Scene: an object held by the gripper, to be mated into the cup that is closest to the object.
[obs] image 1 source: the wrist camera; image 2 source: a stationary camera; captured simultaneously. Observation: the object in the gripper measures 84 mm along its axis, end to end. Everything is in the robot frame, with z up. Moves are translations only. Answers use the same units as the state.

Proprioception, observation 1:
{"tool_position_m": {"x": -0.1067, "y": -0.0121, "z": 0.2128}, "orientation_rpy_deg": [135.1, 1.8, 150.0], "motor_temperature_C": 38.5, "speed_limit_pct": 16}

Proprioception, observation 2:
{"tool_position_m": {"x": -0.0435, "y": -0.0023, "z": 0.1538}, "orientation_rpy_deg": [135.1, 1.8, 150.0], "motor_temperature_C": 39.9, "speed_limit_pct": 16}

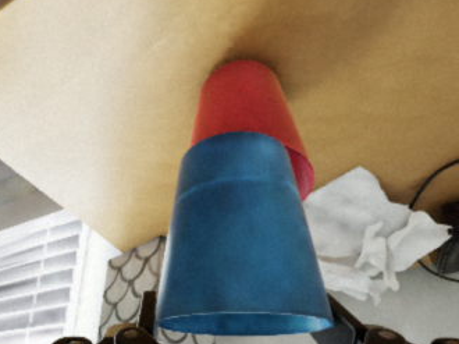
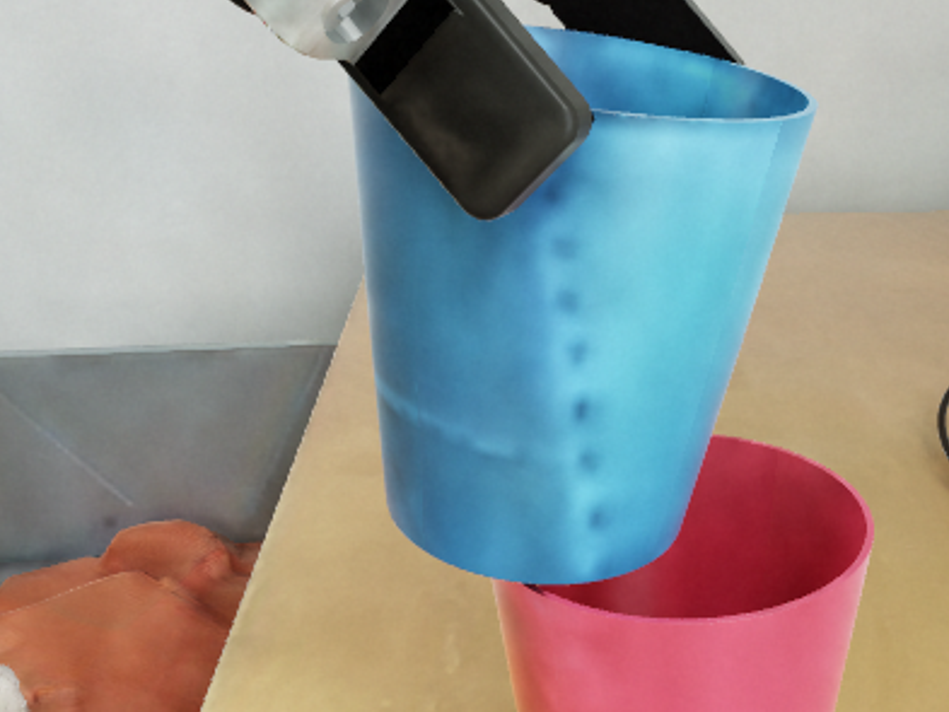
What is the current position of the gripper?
{"x": -0.0435, "y": -0.0023, "z": 0.1538}

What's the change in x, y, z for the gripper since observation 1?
{"x": 0.0632, "y": 0.0098, "z": -0.0590}

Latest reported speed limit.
16%

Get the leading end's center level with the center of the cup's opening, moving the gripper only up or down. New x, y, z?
{"x": -0.0435, "y": -0.0023, "z": 0.1496}

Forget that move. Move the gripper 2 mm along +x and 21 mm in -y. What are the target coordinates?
{"x": -0.0415, "y": -0.0233, "z": 0.1538}
